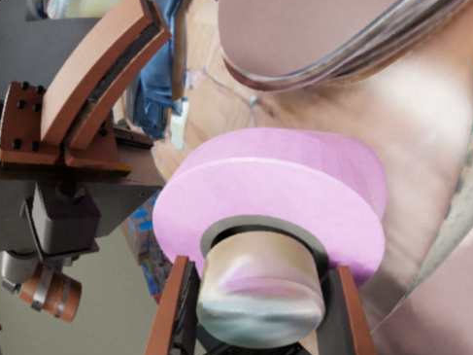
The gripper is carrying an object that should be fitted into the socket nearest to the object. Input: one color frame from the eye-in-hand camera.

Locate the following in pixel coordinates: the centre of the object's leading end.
(259, 277)
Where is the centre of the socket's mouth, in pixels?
(262, 262)
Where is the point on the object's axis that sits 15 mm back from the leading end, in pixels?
(260, 307)
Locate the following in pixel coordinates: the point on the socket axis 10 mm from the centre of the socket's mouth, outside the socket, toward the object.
(259, 282)
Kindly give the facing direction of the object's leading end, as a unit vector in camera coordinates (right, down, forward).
[-0.03, -0.52, 0.85]
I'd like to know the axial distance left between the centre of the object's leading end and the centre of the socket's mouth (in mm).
9.5
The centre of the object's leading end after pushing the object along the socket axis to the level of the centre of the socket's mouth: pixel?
(263, 258)
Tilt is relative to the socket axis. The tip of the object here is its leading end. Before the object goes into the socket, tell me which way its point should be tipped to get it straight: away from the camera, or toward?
Toward
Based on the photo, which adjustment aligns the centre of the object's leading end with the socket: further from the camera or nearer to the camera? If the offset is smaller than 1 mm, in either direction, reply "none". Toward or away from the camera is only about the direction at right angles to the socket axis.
further
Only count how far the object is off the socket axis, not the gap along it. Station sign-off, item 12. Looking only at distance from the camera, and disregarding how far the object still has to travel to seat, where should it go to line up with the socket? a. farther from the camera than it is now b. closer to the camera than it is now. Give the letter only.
a
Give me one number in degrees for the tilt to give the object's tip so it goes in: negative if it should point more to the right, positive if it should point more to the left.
-8.8°
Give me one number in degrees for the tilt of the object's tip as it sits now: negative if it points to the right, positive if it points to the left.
+8.8°
